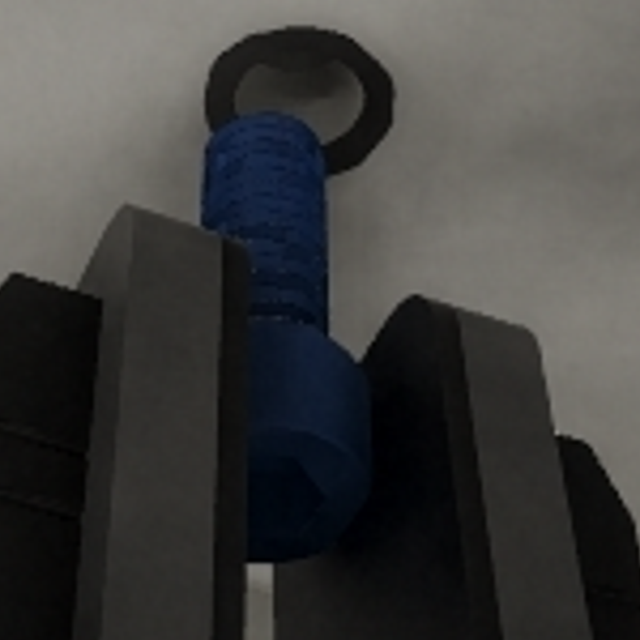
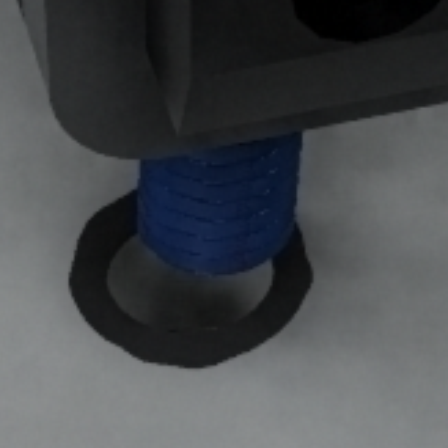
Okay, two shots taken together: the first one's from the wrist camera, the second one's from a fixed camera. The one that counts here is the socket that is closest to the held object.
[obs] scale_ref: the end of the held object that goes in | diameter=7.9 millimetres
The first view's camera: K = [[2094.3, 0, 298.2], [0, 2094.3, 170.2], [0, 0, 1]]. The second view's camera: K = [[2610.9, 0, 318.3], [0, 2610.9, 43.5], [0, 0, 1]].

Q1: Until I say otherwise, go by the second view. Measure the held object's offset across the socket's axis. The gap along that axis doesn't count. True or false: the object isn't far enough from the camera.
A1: True

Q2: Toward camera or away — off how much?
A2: 2.0 mm toward the camera.

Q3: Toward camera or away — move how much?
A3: 2.0 mm away from the camera.

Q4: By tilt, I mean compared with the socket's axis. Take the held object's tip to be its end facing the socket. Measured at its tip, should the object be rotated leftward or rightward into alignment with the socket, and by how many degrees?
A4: Rightward, 4°

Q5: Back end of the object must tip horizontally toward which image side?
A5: Left

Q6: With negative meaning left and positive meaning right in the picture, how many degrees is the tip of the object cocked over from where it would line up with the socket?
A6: -4°

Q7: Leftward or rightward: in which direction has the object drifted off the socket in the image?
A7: Rightward

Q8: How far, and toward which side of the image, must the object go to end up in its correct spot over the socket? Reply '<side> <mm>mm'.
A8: left 1.4mm
